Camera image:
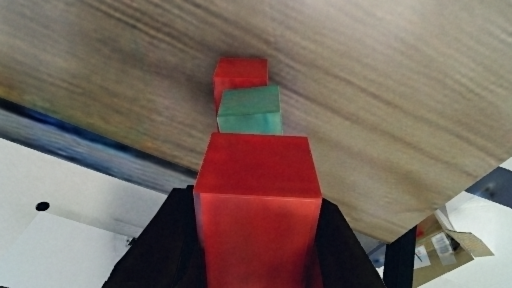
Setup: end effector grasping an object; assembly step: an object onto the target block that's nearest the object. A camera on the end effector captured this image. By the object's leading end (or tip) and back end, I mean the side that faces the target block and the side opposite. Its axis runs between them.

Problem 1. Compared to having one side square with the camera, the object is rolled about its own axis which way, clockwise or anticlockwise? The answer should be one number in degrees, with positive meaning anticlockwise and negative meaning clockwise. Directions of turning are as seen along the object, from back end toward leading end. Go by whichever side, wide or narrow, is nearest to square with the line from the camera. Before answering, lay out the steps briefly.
Across its leading end, its midline runs from [215, 203] to [297, 206]
Square to the camera, that would run from [215, 203] to [298, 206]
So it's rolled about 0°
So: 0

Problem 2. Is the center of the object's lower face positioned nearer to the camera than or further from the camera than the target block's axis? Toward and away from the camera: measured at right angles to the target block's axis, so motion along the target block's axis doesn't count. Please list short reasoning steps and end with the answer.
Leading end at [256, 204], target block at [255, 163]
Gap along the axis ≈ 41.6 mm
Pushed straight on, it lands at [259, 139]
Its miss has a component of 24.0 px nearer to the camera
Scale that way ≈ 1.54 px/mm
Offset = 24.0 / 1.54 = 15.6 mm
So: nearer

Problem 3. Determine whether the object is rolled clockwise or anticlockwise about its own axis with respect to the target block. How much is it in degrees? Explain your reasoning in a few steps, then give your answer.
Across its leading end, its midline runs from [215, 203] to [297, 206]
Matched to the target block, that would run from [215, 207] to [298, 201]
So it's rolled about 9° clockwise
So: clockwise, 9 degrees

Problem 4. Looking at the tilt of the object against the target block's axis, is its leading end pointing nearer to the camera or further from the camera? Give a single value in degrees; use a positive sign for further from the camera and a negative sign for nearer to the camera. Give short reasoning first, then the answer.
If it were straight, the object would be seen about 49° from end-on
It's seen about 42° from end-on
Its back end leans 49 - 42 = 7° nearer to the camera, so its leading end points further from the camera
So: 7

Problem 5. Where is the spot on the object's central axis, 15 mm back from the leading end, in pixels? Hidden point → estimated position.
[255, 236]

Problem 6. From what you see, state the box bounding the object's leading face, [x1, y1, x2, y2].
[211, 131, 307, 260]

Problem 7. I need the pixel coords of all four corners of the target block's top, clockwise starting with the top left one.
[215, 117], [281, 111], [288, 200], [236, 203]

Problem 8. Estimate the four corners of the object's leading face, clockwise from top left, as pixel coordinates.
[211, 131], [307, 135], [290, 260], [217, 257]

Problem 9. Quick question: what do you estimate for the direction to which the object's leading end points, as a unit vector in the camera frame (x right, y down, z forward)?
[0.03, -0.49, 0.87]

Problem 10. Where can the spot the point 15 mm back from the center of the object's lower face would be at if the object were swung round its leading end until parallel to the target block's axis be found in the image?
[255, 239]
